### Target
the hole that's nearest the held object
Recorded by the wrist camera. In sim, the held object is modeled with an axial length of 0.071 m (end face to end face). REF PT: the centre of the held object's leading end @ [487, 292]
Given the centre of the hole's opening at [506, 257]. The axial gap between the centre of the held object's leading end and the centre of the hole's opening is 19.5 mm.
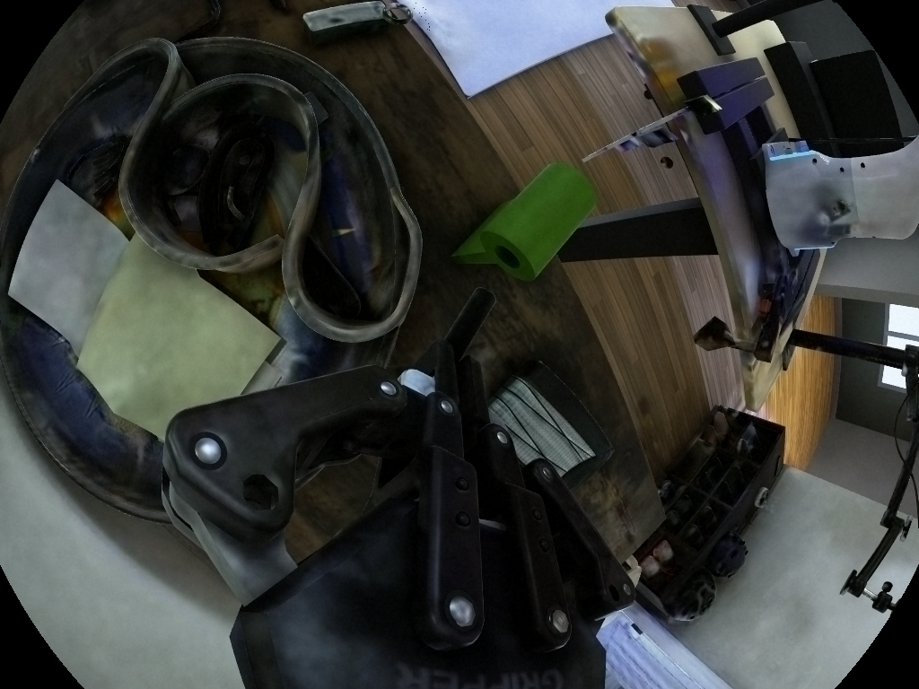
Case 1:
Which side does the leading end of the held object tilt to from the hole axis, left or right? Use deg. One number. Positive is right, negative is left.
-9

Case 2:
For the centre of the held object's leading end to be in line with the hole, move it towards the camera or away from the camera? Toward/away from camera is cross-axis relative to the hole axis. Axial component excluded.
Away

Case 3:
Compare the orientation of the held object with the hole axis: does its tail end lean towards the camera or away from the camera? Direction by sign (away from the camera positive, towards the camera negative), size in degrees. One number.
1

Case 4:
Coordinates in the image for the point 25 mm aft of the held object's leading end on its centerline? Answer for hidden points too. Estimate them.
[456, 342]

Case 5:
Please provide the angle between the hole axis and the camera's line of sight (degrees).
68 degrees

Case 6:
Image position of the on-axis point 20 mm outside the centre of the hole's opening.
[478, 289]

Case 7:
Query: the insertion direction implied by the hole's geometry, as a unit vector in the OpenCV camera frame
[0.65, -0.75, 0.10]

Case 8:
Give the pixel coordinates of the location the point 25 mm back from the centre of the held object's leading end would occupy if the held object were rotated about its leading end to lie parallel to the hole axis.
[448, 336]

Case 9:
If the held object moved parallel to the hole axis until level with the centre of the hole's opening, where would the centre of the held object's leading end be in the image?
[516, 260]
